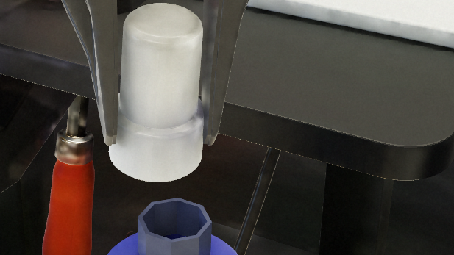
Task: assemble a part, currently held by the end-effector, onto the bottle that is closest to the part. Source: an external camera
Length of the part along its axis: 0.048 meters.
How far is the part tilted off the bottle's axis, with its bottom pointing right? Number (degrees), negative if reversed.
-2.0
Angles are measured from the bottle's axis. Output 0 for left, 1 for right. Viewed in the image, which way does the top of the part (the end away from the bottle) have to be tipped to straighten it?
0
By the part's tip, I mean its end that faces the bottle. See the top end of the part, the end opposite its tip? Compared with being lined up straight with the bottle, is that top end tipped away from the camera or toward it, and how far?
Toward the camera, 3.7 degrees.
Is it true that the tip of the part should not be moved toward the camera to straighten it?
No
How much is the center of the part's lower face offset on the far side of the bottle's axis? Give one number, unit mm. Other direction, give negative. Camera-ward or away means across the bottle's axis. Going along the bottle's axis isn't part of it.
+0.1
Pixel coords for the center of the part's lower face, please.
(155, 153)
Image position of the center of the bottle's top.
(174, 219)
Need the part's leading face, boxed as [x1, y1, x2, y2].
[109, 125, 201, 182]
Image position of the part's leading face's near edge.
(154, 182)
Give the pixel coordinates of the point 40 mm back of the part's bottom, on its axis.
(161, 43)
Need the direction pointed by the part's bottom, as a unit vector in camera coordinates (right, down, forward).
[-0.05, 0.81, 0.59]
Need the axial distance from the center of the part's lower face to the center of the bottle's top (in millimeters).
25.3 mm
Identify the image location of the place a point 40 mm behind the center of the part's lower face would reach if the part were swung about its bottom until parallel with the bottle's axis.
(156, 38)
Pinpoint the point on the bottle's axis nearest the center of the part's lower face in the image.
(175, 153)
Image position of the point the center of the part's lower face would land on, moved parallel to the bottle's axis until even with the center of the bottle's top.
(154, 218)
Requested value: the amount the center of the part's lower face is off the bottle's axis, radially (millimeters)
6.3 mm
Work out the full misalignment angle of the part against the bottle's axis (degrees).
4.2°
